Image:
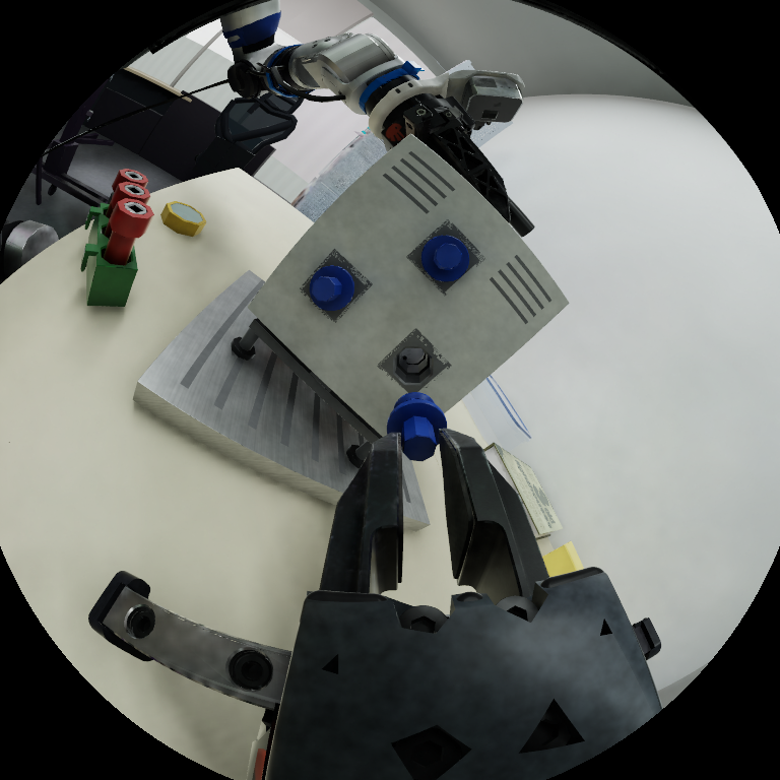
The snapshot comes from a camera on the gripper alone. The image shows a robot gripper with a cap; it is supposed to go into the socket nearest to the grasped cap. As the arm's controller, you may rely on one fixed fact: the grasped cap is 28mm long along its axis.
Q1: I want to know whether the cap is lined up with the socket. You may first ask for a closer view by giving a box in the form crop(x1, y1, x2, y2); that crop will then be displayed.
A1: crop(300, 310, 490, 500)
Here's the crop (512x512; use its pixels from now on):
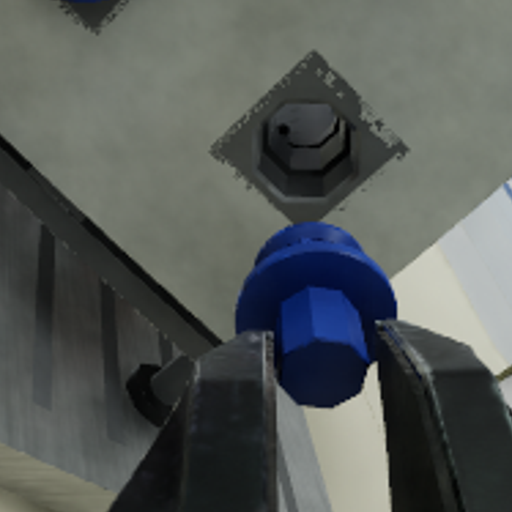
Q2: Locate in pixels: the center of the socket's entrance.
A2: (305, 152)
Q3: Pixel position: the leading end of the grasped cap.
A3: (309, 268)
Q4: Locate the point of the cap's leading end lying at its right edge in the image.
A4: (364, 267)
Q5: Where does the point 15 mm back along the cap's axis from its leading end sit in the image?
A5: (316, 320)
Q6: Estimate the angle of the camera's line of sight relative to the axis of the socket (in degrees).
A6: 16
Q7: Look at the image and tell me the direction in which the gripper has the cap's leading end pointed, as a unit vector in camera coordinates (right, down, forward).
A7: [0.01, -0.43, 0.90]
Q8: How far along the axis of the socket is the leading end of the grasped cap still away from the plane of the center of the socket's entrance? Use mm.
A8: 32 mm
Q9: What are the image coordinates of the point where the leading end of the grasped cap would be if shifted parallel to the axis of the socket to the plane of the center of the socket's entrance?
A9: (310, 199)
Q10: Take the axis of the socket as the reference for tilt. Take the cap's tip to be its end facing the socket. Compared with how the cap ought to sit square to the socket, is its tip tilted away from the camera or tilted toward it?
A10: Toward it
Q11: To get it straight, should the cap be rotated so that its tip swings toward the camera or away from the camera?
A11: Away from the camera
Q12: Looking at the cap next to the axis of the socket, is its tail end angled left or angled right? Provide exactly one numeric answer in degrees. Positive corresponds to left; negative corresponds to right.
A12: -4
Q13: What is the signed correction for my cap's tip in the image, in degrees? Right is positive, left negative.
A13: 4°
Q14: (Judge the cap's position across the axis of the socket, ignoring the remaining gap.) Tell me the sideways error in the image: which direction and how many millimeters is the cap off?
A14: Right, 1 mm
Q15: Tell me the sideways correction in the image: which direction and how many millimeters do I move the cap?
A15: Left, 1 mm
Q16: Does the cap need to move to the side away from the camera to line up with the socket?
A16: No
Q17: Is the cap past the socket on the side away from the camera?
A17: Yes
